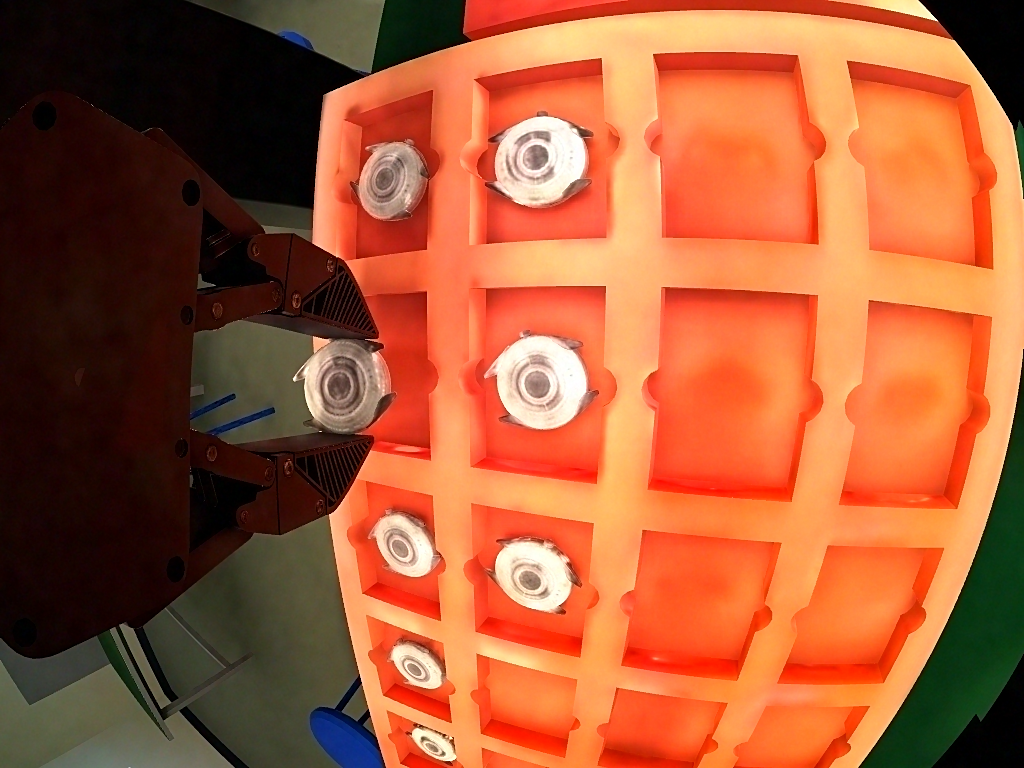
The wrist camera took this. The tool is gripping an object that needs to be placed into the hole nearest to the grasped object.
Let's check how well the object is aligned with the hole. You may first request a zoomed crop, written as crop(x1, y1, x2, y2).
crop(220, 190, 550, 520)
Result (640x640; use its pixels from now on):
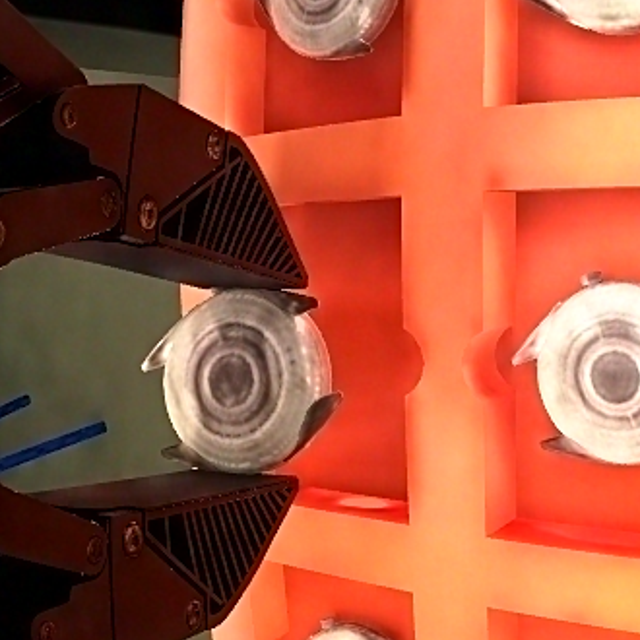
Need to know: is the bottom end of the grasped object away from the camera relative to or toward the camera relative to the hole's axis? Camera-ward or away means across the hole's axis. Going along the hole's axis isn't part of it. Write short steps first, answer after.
Leading end at [253, 381], hole at [310, 360]
Gap along the axis ≈ 27.9 mm
Pushed straight in, it lands at [328, 362]
Its miss has a component of 16.8 px toward the camera
Scale that way ≈ 2.92 px/mm
Offset = 16.8 / 2.92 = 5.8 mm
Answer: Toward
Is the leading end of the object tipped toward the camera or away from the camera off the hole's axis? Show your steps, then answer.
Leading end at [253, 381]
10 mm back along its center line: [231, 380]
If it were straight, that would be at [222, 389]
The difference has a component of 8.7 px toward the camera
At about 3.02 px/mm, that's 8.7 / 3.02 = 2.9 mm
Its rear end leans asin(2.9 / 10) = 17° that way, so its leading end points away from the camera
Answer: Away
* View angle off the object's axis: 30°
